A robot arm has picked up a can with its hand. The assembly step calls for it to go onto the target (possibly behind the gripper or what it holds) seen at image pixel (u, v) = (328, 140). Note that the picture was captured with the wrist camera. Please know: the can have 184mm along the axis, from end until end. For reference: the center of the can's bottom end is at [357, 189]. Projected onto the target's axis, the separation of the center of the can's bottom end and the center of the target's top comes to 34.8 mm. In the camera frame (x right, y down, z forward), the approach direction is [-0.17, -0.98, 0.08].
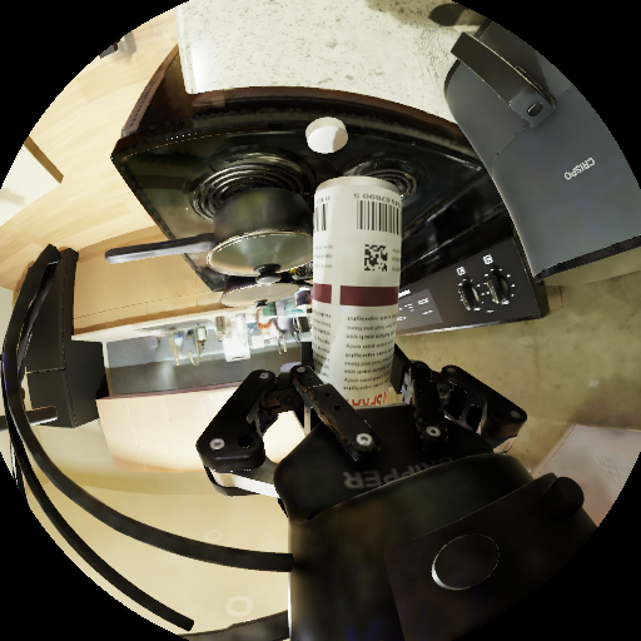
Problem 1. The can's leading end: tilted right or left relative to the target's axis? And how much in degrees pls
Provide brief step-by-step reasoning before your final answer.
Leading end at [357, 189]
50 mm back along its center line: [356, 268]
If it were straight, that would be at [377, 263]
The difference has a component of 21.3 px left
At about 1.71 px/mm, that's 21.3 / 1.71 = 12.5 mm
Its tail end leans asin(12.5 / 50) = 14° that way, so its leading end points right
Answer: right, 14 degrees
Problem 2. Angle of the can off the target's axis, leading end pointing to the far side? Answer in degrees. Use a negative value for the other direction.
-15
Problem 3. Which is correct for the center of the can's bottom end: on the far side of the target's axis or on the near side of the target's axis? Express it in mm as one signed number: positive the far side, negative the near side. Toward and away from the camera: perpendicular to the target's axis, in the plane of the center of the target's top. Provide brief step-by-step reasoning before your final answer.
Leading end at [357, 189], target at [328, 140]
Gap along the axis ≈ 34.8 mm
Pushed straight on, it lands at [345, 151]
Its miss has a component of 15.2 px to the far side
Scale that way ≈ 1.0 px/mm
Offset = 15.2 / 1.0 = 15.2 mm
Answer: 15.2
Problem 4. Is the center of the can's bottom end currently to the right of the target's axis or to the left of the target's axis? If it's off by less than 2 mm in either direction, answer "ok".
right
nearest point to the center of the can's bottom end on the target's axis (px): [339, 179]
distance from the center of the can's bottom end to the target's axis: 17.6 mm
